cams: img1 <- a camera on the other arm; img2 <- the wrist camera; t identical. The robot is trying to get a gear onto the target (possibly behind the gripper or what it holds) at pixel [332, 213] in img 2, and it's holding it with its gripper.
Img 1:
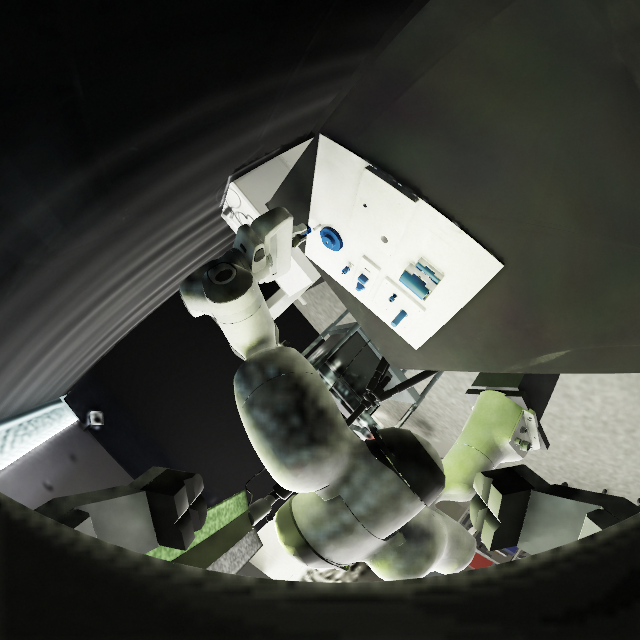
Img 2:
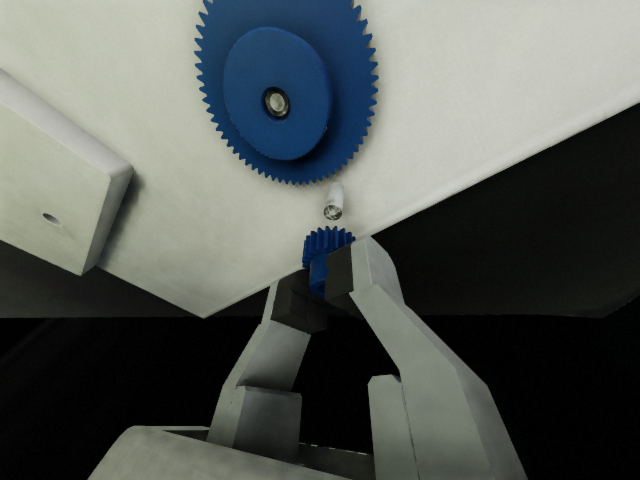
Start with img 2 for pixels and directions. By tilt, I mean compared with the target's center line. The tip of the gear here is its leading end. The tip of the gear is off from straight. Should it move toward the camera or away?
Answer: away
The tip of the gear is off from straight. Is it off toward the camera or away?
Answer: toward
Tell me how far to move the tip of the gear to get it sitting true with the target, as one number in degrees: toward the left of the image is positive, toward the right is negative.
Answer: -7°
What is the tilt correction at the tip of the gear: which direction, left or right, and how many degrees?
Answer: Right, 7°
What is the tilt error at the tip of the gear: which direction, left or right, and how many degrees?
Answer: Left, 7°
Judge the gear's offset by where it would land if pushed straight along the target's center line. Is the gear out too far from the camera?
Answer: Yes
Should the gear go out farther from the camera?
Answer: No
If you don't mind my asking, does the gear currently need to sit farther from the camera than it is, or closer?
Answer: closer
